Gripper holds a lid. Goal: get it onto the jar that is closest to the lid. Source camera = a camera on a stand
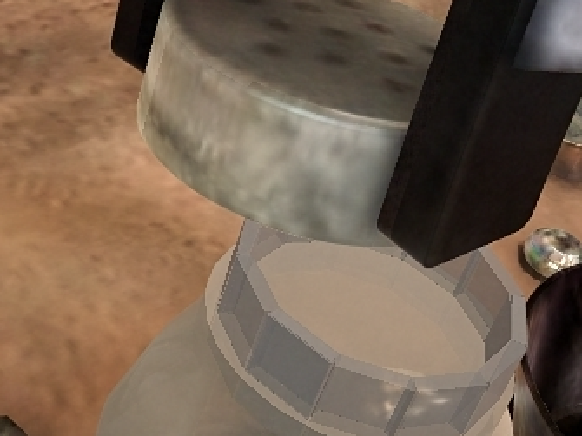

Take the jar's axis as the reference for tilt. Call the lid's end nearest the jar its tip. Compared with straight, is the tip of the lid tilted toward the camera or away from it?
The tip is tilted 7° toward the camera.
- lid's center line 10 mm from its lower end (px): (325, 81)

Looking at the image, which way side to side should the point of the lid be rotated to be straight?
Left

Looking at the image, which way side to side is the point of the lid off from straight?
Right

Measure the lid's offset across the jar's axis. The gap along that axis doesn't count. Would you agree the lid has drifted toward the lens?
No

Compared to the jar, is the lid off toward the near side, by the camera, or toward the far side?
Toward the far side, 9 mm.
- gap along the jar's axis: 5 mm
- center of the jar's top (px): (384, 275)
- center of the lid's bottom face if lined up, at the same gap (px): (400, 241)
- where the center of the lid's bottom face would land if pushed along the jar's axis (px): (289, 189)
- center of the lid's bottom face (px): (301, 155)
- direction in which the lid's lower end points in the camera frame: [-0.26, 0.86, 0.44]
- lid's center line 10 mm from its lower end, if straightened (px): (327, 87)
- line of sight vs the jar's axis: 53°
